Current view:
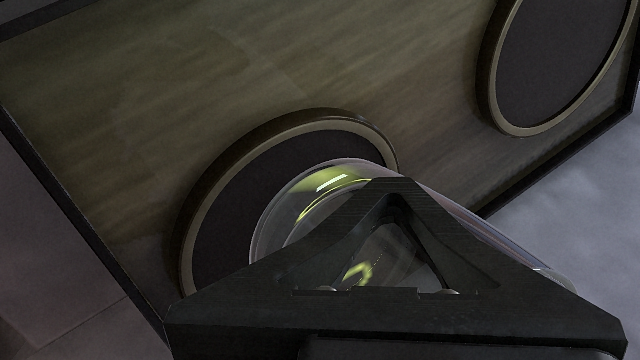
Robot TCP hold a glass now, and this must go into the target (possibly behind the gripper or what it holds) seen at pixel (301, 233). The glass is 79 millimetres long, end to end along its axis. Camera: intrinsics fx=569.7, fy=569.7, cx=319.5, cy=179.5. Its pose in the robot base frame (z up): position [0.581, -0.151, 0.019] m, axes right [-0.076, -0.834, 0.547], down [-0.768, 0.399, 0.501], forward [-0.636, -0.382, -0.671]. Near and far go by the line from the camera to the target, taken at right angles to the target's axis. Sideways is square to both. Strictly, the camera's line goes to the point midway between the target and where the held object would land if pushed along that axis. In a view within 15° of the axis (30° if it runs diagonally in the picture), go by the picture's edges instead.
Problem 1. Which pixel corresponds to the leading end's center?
(328, 236)
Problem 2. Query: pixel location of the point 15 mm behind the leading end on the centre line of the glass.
(350, 257)
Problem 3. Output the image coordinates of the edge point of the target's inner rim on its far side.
(346, 279)
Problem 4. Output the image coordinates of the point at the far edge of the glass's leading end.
(366, 277)
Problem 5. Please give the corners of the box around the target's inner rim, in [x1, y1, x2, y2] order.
[191, 128, 392, 325]
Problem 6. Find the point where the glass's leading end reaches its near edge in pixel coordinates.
(281, 185)
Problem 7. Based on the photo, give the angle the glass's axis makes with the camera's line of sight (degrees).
44°
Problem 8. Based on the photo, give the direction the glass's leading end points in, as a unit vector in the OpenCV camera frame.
[-0.48, -0.42, 0.77]
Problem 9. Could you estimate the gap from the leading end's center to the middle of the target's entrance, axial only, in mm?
6.3 mm
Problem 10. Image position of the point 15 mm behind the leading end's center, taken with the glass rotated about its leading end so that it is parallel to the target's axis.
(352, 261)
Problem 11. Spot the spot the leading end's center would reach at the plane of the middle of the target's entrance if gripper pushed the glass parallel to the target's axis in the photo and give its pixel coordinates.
(318, 226)
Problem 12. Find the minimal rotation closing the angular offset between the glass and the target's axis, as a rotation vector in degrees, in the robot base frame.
[3, -8, 0]
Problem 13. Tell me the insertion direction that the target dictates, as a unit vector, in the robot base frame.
[0.00, 0.00, -1.00]
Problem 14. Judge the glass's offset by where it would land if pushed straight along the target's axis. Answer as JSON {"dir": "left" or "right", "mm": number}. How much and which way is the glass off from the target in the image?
{"dir": "right", "mm": 6.4}
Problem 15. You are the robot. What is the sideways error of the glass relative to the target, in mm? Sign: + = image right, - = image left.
+6.4 mm
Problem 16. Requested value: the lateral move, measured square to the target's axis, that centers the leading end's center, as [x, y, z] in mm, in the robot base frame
[0.6, 7.3, 0.0]
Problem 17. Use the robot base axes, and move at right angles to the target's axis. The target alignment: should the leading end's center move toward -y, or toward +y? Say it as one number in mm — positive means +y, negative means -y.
7.3
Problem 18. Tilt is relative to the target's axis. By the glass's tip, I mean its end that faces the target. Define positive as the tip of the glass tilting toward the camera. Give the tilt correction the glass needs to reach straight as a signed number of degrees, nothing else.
8
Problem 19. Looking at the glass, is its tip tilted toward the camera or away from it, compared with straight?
away
